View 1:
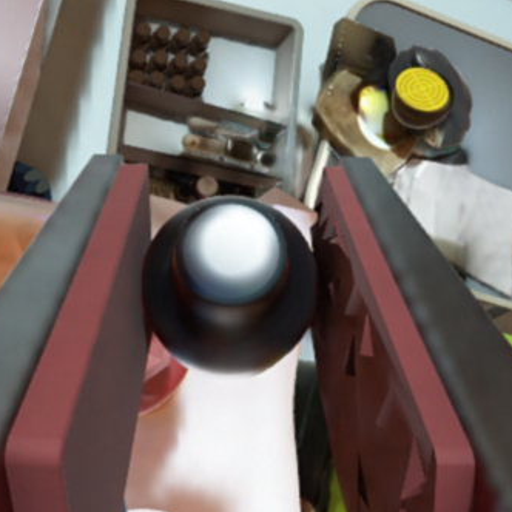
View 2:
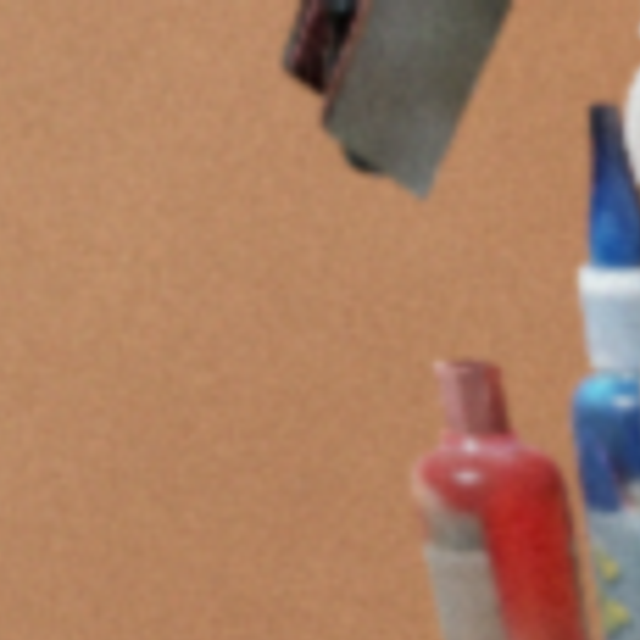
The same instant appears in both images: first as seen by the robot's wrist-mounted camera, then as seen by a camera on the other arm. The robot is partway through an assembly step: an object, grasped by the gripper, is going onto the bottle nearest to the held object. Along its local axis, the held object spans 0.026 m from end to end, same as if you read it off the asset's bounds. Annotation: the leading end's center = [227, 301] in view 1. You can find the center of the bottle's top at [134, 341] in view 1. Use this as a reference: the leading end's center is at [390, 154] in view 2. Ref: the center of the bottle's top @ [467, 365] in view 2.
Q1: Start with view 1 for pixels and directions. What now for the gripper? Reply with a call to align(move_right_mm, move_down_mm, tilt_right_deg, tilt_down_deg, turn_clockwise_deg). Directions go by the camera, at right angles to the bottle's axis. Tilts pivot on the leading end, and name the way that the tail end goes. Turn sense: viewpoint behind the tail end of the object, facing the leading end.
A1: align(-5.4, 6.9, 17, 9, 0)
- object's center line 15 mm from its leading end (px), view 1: [229, 279]
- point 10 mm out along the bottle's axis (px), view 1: [145, 345]
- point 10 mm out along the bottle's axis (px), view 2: [457, 309]
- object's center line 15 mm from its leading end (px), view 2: [367, 66]
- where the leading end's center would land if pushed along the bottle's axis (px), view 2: [430, 364]
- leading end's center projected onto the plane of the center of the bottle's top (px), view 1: [164, 301]
